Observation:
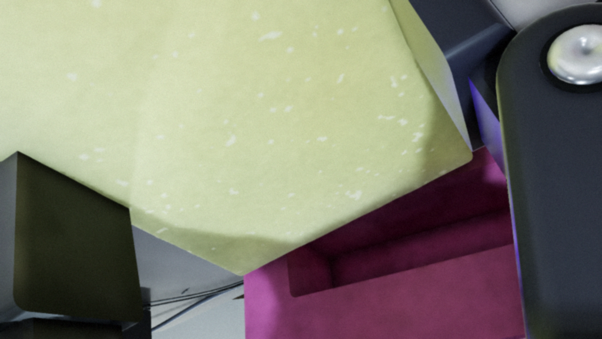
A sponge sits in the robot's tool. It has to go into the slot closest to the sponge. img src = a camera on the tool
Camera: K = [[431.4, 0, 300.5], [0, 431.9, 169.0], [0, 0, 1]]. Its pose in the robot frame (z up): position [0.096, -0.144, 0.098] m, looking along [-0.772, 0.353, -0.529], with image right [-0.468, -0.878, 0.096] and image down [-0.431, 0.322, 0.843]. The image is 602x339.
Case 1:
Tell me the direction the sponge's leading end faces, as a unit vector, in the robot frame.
[-1.00, 0.01, 0.02]

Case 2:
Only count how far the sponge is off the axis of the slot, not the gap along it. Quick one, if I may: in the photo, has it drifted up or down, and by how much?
Up, 9.2 mm

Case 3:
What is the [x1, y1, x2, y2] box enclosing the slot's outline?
[284, 154, 555, 299]

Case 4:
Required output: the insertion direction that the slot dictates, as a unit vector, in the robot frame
[-1.00, 0.00, 0.00]

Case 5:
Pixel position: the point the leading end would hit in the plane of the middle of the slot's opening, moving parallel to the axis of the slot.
[353, 208]

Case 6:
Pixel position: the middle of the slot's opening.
[398, 231]

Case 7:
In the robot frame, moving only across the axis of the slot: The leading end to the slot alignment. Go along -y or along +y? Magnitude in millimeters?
-y, 11.2 mm

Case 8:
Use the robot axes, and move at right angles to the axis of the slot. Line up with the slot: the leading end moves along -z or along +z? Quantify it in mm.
+z, 10.5 mm

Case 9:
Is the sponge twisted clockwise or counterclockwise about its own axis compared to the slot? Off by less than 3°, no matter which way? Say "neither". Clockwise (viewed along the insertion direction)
Counterclockwise

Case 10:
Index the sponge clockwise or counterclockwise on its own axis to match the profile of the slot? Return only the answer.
Clockwise

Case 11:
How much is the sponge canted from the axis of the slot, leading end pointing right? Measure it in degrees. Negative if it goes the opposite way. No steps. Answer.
-1

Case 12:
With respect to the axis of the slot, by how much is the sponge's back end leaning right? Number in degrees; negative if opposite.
1

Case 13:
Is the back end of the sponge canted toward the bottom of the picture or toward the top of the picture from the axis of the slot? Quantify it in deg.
Up, 1°

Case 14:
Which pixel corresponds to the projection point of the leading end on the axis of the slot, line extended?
[385, 216]

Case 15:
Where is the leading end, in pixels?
[338, 193]

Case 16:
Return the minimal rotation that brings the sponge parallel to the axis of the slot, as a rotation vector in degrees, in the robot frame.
[0, -1, 1]

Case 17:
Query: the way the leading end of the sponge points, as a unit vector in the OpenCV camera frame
[0.46, 0.45, 0.77]
